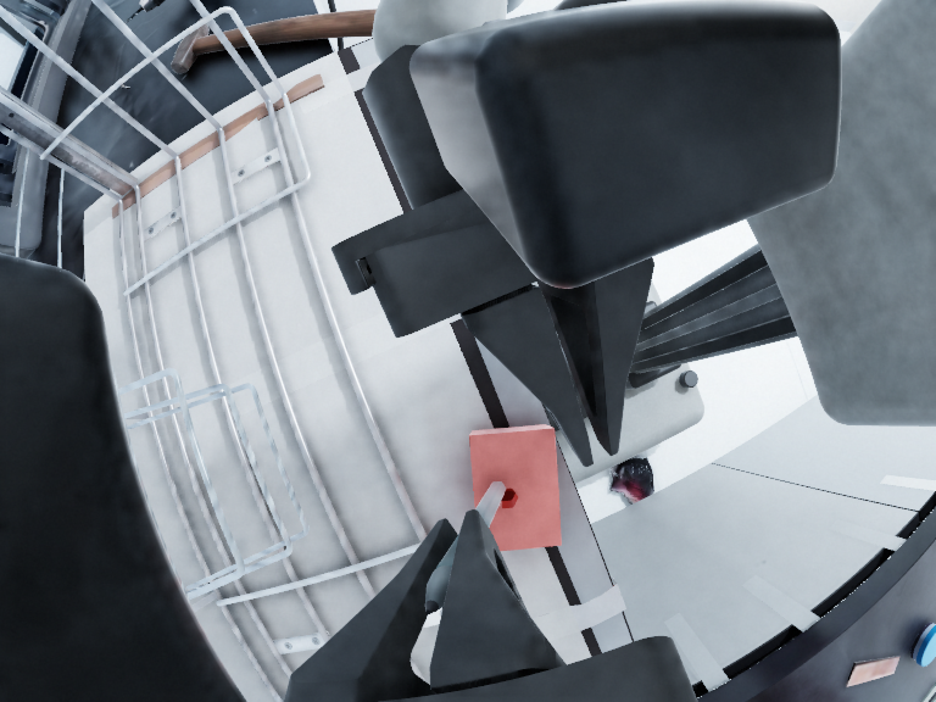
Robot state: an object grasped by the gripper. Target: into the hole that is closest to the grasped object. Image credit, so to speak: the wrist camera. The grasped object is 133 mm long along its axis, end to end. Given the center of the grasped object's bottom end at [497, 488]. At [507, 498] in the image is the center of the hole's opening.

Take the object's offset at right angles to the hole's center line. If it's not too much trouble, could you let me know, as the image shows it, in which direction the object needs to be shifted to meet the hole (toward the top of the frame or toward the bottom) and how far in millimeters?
Toward the bottom of the frame, 6.2 mm
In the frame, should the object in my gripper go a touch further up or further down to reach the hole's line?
down
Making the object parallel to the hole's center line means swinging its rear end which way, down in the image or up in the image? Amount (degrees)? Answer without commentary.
Up, 1°
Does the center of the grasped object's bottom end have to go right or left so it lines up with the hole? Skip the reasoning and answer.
Right
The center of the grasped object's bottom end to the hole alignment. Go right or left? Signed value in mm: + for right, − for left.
5.0
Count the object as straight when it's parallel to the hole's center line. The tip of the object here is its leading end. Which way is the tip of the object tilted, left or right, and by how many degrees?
Right, 7 degrees
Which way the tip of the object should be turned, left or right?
It should be turned to the left.
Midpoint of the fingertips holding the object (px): [464, 526]
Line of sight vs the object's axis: 14°
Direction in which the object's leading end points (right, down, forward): [0.18, 0.10, 0.98]
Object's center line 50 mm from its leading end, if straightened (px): [499, 513]
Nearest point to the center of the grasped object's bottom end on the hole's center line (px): [507, 500]
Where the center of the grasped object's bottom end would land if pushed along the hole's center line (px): [497, 487]
